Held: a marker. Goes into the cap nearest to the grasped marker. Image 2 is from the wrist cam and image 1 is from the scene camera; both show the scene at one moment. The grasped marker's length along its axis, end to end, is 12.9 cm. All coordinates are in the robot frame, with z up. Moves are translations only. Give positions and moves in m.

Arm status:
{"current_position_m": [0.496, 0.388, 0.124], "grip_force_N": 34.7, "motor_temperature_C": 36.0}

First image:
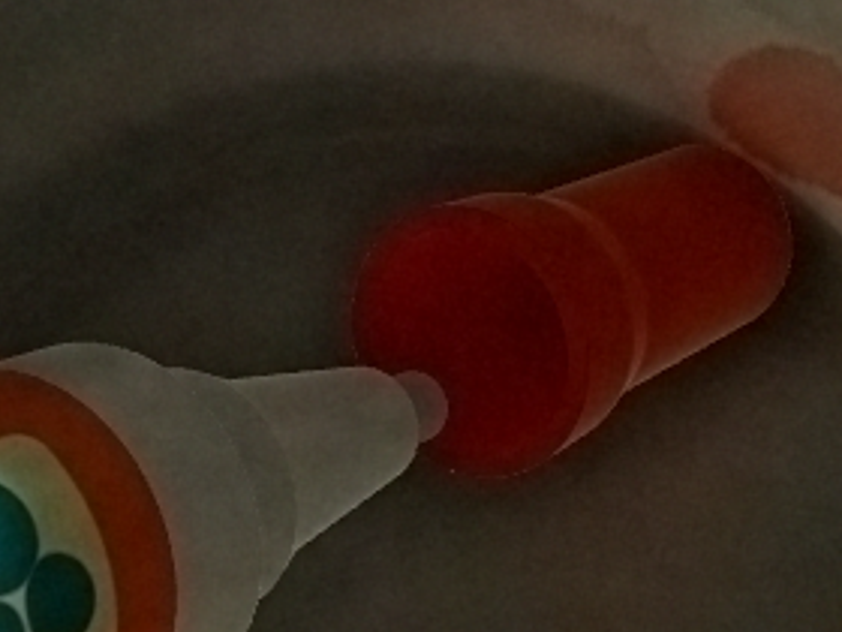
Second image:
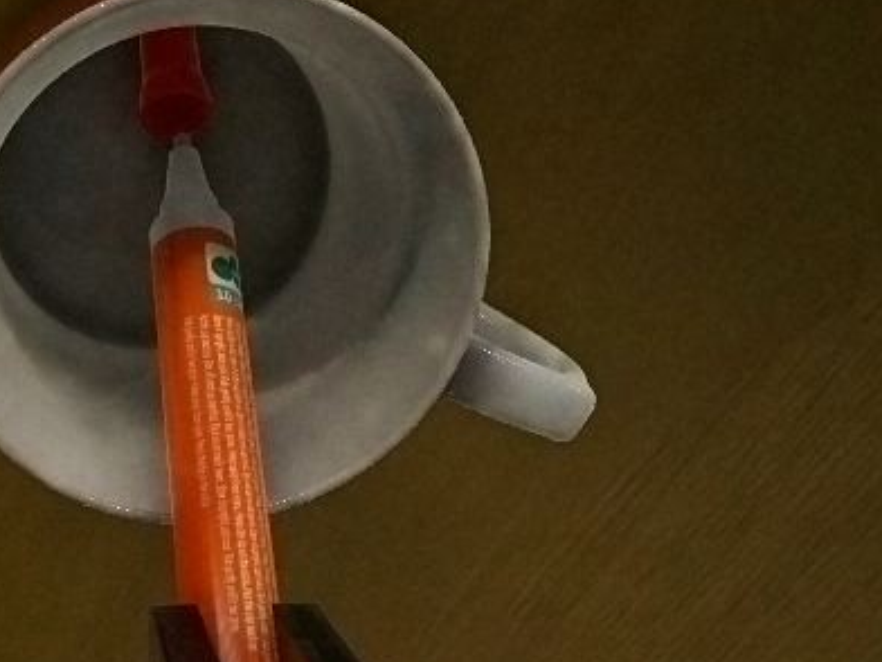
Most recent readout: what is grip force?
34.7 N
